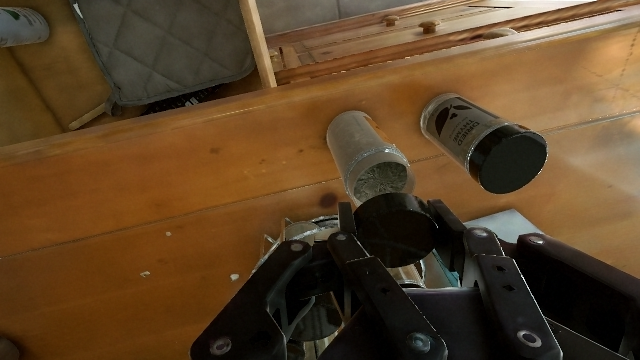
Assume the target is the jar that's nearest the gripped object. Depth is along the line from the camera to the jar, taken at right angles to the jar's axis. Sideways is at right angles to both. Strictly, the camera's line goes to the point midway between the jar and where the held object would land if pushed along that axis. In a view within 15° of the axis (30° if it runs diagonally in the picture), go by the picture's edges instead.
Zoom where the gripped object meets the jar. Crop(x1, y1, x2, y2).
crop(320, 110, 500, 290)
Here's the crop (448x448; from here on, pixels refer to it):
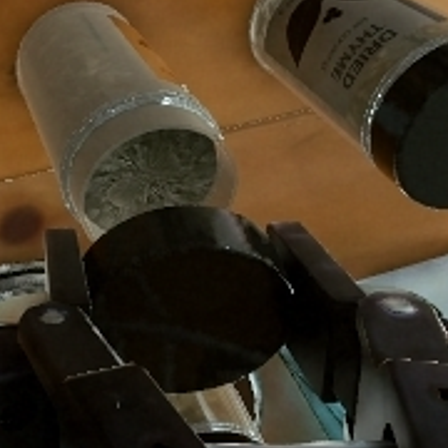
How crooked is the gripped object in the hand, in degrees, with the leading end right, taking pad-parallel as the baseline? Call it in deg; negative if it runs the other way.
0
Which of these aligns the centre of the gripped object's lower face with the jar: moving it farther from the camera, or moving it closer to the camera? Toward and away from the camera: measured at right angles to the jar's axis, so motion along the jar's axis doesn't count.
closer
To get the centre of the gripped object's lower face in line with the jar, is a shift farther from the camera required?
no
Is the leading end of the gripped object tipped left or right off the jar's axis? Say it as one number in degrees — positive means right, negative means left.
10
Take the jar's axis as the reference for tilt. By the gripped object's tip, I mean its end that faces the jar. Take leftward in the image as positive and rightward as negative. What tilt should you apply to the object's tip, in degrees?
10°
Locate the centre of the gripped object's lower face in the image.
(175, 283)
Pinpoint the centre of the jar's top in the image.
(159, 196)
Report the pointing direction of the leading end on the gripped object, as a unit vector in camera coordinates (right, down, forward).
[0.01, -0.59, 0.81]
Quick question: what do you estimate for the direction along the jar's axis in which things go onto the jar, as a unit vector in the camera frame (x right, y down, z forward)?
[-0.14, -0.51, 0.85]
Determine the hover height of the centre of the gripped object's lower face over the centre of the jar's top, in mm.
26
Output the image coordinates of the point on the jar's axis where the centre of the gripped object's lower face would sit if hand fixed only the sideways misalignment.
(198, 262)
